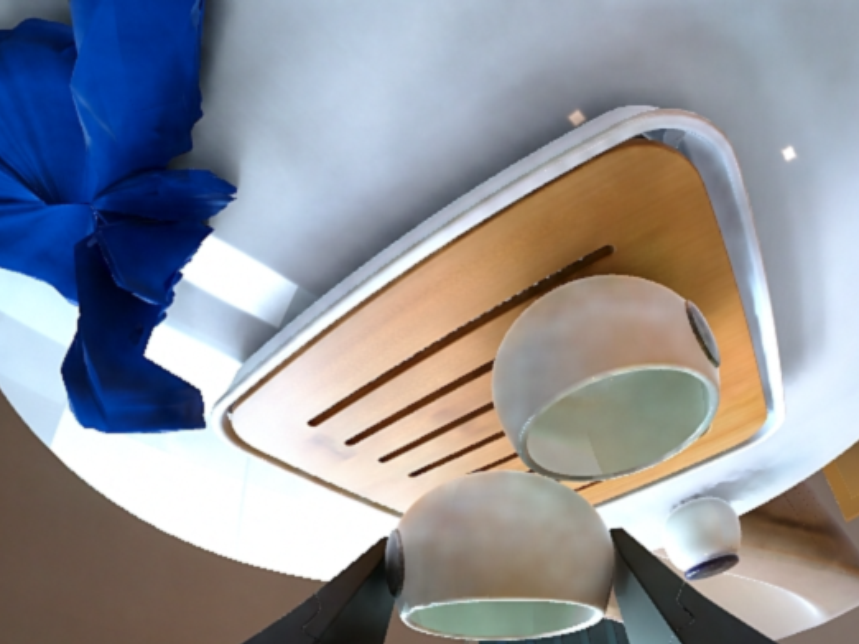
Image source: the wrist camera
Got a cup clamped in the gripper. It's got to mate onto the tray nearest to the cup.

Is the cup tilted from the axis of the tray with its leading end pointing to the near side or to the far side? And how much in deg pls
3.2 deg to the far side

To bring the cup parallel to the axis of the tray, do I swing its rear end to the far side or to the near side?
far side

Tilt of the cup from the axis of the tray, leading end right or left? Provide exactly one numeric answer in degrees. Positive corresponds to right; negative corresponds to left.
6.1

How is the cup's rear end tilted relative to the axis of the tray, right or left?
left

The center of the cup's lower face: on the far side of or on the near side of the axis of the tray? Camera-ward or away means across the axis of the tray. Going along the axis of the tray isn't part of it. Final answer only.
near side

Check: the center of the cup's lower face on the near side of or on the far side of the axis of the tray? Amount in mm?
30.3 mm to the near side
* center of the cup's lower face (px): x=500, y=498
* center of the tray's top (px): x=537, y=432
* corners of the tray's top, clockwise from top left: x=211, y=427, x=679, y=116, x=771, y=429, x=484, y=544
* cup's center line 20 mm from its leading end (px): x=501, y=557
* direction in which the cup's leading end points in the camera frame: [-0.04, -0.77, 0.63]
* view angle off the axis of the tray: 58.7 deg

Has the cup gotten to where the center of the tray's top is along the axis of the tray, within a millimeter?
no
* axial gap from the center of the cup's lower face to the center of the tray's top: 40.4 mm
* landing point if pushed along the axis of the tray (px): x=486, y=397
